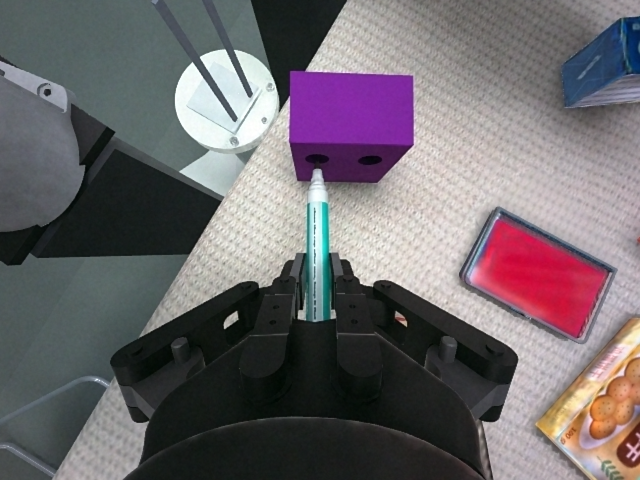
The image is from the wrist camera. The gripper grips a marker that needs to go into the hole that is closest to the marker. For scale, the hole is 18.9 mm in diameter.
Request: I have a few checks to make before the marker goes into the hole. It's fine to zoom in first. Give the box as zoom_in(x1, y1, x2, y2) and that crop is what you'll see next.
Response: zoom_in(270, 120, 370, 220)
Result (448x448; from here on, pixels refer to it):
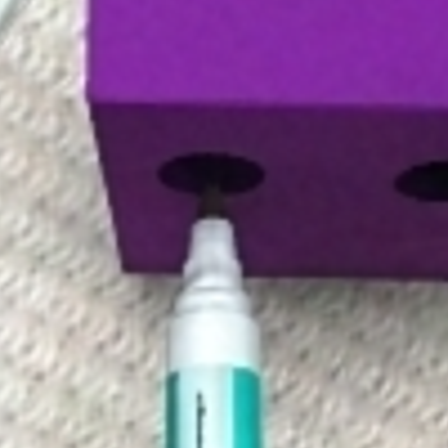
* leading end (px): (212, 188)
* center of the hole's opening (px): (211, 175)
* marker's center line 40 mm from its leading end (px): (213, 404)
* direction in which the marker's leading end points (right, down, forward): [-0.01, -0.97, 0.24]
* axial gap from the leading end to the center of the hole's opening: 0.17 cm
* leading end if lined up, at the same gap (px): (211, 185)
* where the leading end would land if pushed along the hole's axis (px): (212, 179)

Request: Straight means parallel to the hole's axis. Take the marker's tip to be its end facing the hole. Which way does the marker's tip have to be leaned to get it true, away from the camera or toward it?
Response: Toward
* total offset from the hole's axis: 0.17 cm
